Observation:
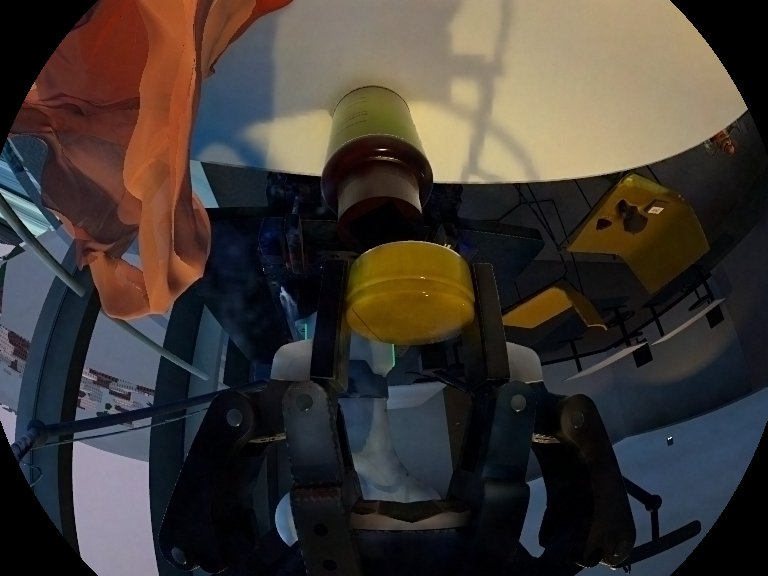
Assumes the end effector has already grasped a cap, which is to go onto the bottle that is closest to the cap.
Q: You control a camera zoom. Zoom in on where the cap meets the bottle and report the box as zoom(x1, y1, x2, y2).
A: zoom(270, 200, 520, 450)
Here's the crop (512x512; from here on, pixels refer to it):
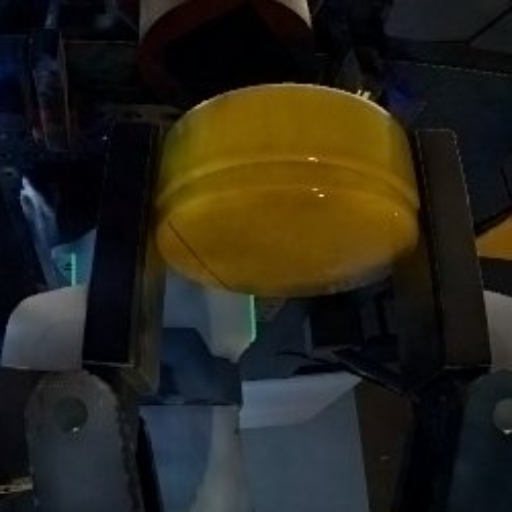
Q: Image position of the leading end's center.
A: (286, 164)
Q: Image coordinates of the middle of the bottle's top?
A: (227, 61)
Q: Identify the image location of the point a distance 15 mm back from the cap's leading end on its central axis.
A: (286, 249)
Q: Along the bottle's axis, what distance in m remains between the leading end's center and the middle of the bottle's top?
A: 0.0224 m
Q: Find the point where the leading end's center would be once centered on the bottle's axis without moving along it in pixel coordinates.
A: (236, 162)
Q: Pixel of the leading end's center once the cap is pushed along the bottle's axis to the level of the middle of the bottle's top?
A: (271, 63)
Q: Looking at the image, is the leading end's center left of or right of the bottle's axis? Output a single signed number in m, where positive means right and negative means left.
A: +0.0079
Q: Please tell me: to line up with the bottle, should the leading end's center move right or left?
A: Left
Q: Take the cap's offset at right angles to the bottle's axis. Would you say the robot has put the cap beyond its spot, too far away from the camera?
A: Yes
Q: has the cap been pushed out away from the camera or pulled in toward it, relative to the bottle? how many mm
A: pushed out away from the camera, 2.1 mm
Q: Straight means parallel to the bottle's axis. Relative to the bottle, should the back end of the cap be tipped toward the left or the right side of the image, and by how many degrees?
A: Toward the right side, 6 degrees
